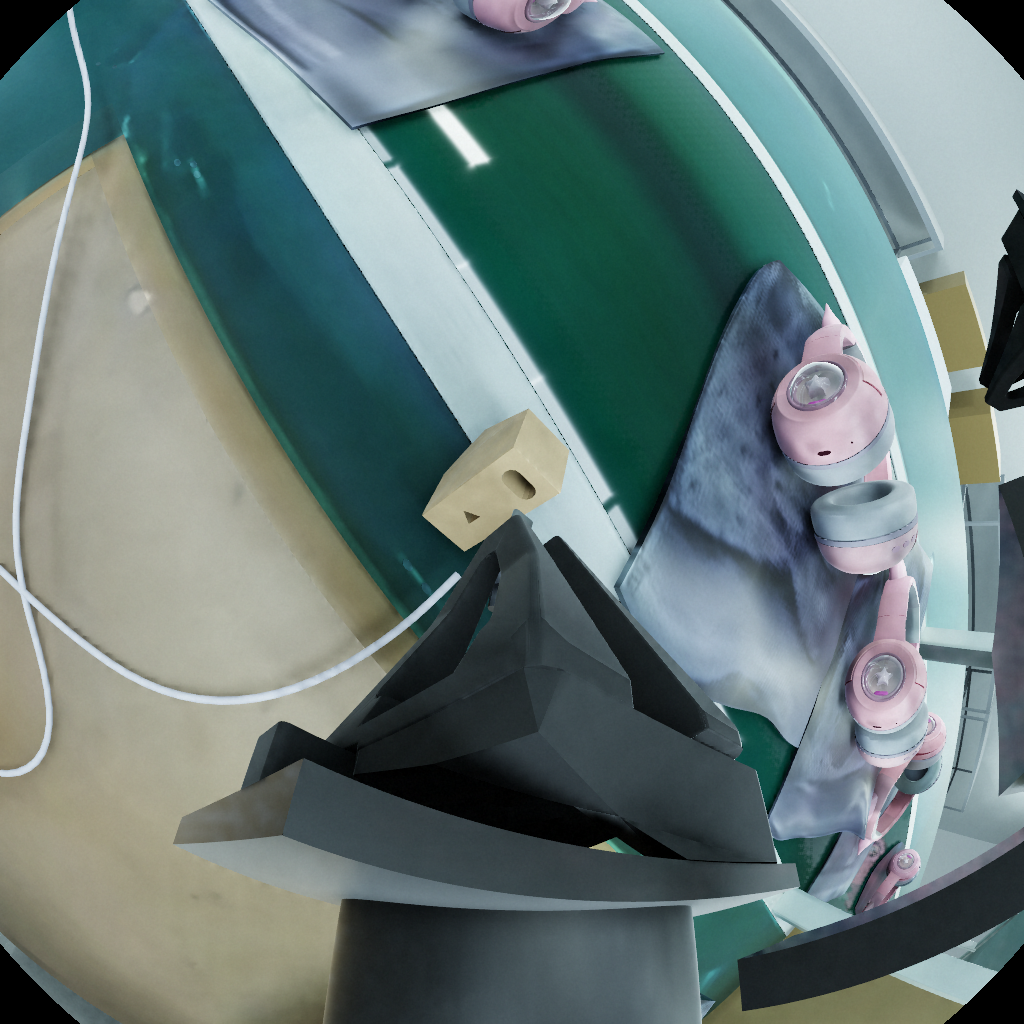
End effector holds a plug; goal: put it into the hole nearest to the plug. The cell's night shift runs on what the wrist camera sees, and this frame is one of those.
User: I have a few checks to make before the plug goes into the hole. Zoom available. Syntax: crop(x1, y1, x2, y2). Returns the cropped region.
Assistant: crop(470, 450, 570, 550)
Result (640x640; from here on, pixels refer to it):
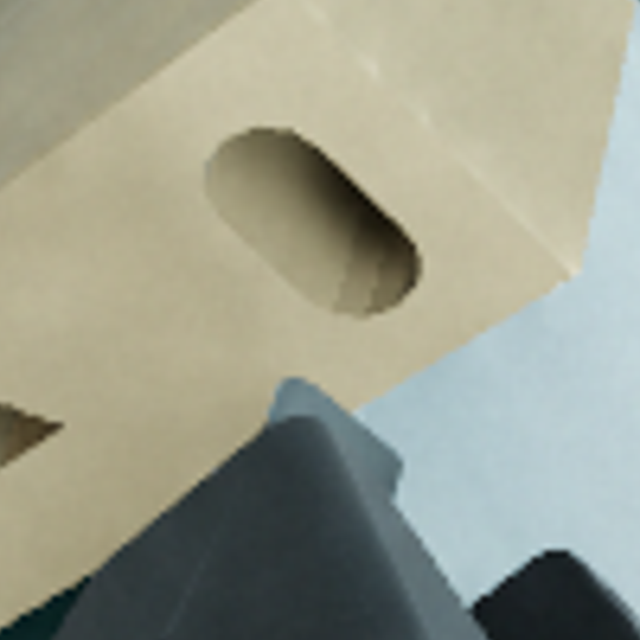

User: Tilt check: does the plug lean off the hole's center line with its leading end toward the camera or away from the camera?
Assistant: Toward

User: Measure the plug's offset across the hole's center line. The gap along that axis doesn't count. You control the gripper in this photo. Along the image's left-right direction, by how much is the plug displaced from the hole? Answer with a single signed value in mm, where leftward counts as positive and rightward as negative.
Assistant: -4.5 mm

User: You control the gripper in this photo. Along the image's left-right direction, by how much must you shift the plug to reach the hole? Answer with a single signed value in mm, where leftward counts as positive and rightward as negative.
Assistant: +4.5 mm

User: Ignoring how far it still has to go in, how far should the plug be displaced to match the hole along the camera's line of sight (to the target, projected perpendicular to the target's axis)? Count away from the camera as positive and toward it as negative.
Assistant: -3.7 mm

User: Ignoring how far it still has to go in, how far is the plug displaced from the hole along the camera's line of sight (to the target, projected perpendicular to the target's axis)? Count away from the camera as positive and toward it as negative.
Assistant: +3.7 mm
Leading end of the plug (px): (340, 427)
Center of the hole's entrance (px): (311, 224)
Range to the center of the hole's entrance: 15.2 cm
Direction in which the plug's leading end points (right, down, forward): [0.24, -0.73, 0.64]
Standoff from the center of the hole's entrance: 10.1 mm
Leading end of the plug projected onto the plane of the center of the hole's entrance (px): (377, 302)
